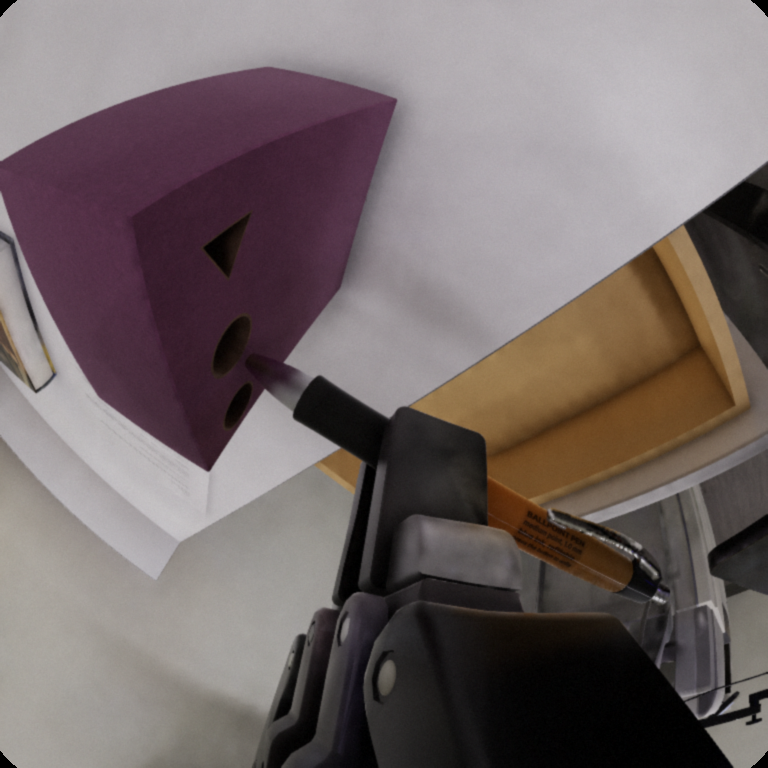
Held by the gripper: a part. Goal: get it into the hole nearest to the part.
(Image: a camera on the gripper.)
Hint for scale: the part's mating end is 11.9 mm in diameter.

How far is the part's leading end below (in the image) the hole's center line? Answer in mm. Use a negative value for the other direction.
1
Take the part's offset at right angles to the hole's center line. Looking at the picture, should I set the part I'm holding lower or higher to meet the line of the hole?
higher
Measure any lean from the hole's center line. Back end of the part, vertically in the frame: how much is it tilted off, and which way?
5°, down
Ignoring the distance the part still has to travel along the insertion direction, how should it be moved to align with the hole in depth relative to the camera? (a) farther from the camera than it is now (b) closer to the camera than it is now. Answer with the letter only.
b
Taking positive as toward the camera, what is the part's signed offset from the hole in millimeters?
-9 mm
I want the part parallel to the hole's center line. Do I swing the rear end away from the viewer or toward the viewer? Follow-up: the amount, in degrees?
3° away
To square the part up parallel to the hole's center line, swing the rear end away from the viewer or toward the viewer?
away
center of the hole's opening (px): (232, 346)
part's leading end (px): (249, 359)
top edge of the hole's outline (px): (247, 317)
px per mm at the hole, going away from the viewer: 1.8
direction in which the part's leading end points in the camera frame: [-0.86, -0.52, 0.05]
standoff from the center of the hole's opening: 2 mm
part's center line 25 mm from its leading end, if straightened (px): (341, 406)
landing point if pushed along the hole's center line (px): (243, 356)
